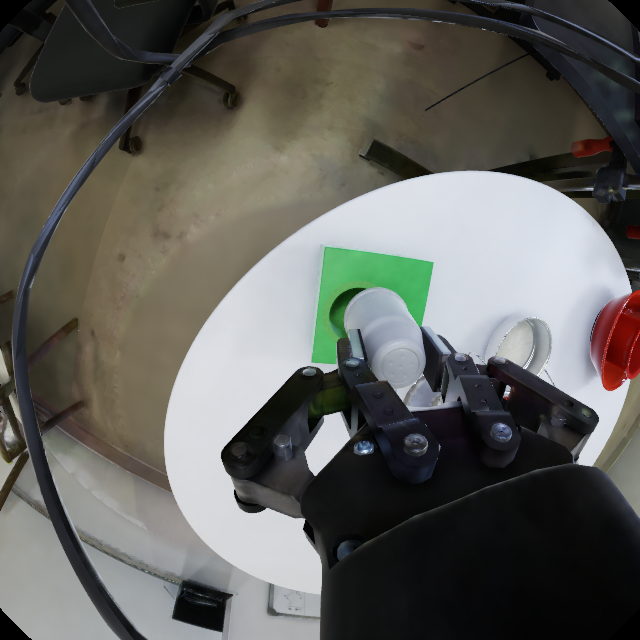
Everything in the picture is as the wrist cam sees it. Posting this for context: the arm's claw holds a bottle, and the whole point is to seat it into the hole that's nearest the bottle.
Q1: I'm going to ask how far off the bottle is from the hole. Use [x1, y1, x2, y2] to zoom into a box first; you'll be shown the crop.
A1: [300, 250, 450, 400]
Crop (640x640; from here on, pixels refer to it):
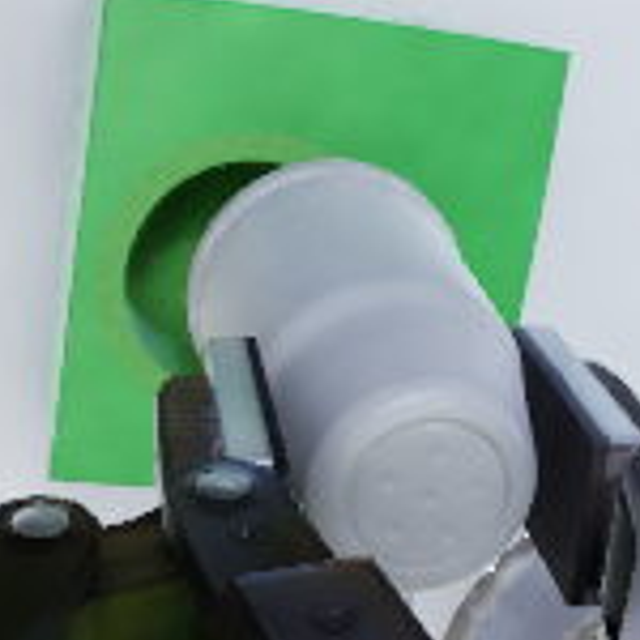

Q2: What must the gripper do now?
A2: Swing the bottle's back end 4.8 deg right, pivoting on its leading end. Shift the bottle 6 mm left and 8 mm down in the image. Then push it straight in.
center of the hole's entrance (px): (246, 281)
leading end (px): (324, 293)
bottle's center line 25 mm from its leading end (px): (352, 348)
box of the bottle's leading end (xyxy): [187, 158, 457, 419]
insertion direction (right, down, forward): [-0.07, -0.30, 0.95]
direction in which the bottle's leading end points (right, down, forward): [0.01, -0.33, 0.95]
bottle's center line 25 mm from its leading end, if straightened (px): (366, 343)
